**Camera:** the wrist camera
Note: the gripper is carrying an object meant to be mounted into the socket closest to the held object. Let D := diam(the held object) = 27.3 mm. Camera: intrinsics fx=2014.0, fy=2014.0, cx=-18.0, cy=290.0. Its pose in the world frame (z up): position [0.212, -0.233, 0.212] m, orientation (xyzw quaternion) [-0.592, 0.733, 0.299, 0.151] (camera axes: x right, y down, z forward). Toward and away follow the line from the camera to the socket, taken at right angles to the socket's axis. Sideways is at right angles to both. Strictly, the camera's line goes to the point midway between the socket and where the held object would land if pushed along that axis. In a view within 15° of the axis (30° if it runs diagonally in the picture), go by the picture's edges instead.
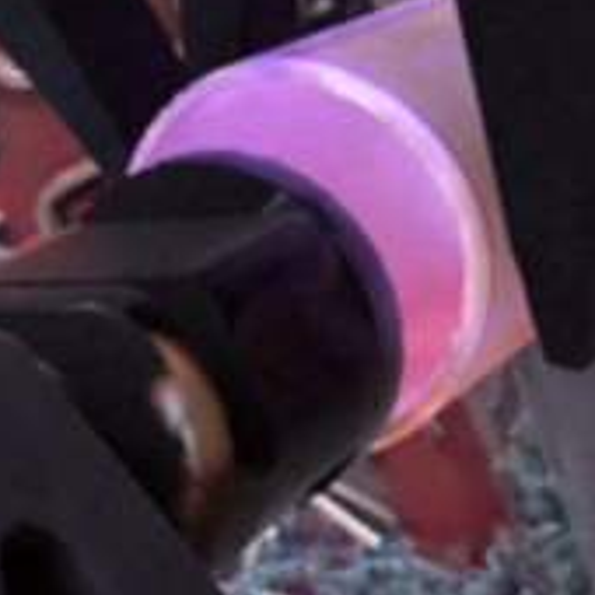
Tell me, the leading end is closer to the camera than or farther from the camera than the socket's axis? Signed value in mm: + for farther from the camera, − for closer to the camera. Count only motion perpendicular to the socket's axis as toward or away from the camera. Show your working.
Leading end at [238, 323], socket at [288, 264]
Gap along the axis ≈ 3.7 mm
Pushed straight in, it lands at [261, 310]
Its miss has a component of 45.8 px farther from the camera
Scale that way ≈ 11.21 px/mm
Offset = 45.8 / 11.21 = 4.1 mm
Answer: 4.1
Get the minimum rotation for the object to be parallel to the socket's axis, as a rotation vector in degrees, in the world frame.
[-1, 1, 0]
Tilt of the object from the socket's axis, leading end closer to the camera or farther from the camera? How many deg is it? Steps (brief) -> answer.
If it were straight, the object would be seen about 33° from end-on
It's seen about 32° from end-on
Its tail end leans 33 - 32 = 1° closer to the camera, so its leading end points farther from the camera
Answer: farther, 1°
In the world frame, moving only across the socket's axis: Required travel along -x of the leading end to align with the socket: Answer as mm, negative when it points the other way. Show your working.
Move down in the image ≈ -2.1 mm, along [-0.95, -0.31, 0.00]
Move farther from the camera ≈ -4.1 mm, along [-0.31, 0.95, 0.00]
x: -2.1 × -0.95 + -4.1 × -0.31 = 3.3 mm
Answer: -3.3
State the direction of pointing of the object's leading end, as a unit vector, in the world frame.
[0.01, 0.02, -1.00]
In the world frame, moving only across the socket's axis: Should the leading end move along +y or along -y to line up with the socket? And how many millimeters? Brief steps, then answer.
Move down in the image ≈ -2.1 mm, along [-0.95, -0.31, 0.00]
Move farther from the camera ≈ -4.1 mm, along [-0.31, 0.95, 0.00]
y: -2.1 × -0.31 + -4.1 × 0.95 = -3.2 mm
Answer: -y, 3.2 mm
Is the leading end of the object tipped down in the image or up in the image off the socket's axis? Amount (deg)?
up, 1°
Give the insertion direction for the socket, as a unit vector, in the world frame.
[0.00, 0.00, -1.00]
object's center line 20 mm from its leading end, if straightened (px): [98, 403]
